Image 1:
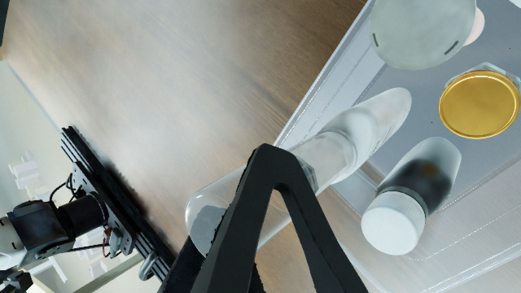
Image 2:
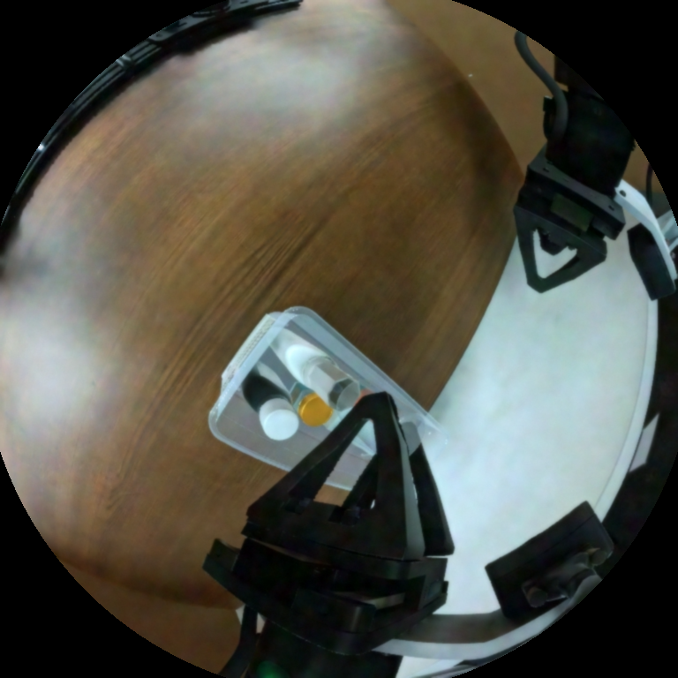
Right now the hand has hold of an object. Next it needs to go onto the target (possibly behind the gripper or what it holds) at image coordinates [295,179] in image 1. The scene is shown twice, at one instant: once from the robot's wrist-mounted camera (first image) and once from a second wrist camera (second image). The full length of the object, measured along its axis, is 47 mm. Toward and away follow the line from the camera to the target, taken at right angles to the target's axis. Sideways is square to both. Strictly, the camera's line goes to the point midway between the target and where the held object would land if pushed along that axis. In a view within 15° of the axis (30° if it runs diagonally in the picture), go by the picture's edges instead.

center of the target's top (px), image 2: [344, 394]
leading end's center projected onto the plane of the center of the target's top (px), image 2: [349, 394]
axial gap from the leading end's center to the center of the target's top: 12.0 mm
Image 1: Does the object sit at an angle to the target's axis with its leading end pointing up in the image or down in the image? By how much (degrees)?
1° up
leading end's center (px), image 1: [282, 181]
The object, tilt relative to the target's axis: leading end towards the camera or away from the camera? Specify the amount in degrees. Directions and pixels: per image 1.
0°
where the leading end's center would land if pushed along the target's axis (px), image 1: [296, 172]
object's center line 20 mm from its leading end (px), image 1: [257, 200]
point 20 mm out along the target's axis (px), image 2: [360, 407]
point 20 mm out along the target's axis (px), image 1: [272, 195]
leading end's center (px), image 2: [358, 402]
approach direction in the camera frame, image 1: [0.60, -0.28, 0.75]
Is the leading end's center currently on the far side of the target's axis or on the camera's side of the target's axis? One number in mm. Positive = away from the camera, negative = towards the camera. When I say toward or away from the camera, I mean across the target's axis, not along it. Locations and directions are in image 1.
-3.0
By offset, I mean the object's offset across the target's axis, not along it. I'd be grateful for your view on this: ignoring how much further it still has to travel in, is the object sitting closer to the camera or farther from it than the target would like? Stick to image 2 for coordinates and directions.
farther
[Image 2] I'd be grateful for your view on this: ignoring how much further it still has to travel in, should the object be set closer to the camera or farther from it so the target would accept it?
closer
